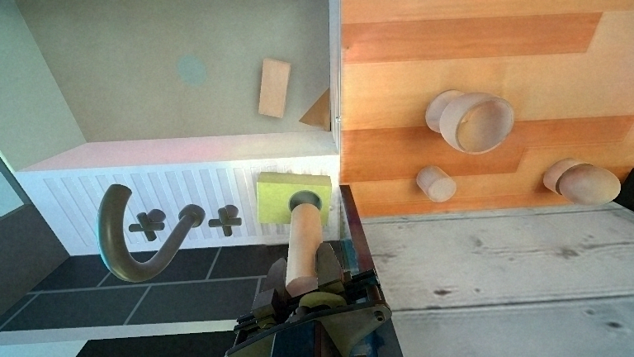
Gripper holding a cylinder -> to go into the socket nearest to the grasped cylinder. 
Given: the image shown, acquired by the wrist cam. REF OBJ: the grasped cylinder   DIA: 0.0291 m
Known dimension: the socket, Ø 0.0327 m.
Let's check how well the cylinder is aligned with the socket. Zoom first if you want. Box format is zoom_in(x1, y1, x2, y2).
zoom_in(220, 160, 370, 310)
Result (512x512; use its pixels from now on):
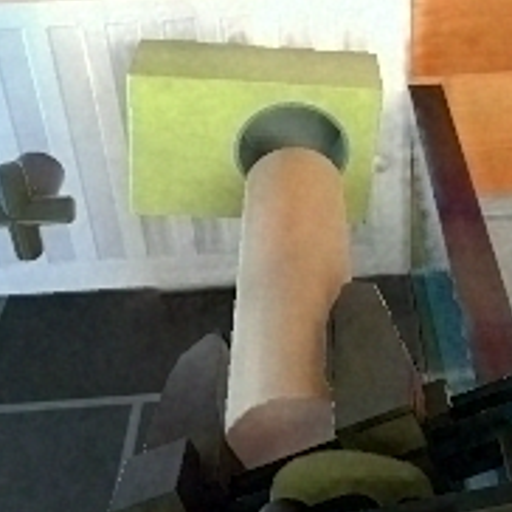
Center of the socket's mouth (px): (292, 152)
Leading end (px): (294, 188)
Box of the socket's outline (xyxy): [238, 106, 345, 195]
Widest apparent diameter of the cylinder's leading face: 97 px
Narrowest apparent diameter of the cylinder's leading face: 80 px
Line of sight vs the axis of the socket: 34°
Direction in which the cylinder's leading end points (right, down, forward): [-0.05, -0.45, 0.89]
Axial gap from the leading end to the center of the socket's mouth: 10 mm
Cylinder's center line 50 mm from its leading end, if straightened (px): (294, 310)
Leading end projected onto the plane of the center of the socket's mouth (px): (294, 170)
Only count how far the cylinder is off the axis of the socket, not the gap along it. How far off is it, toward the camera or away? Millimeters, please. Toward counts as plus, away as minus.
-7 mm
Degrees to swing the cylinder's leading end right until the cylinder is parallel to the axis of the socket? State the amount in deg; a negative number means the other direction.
0
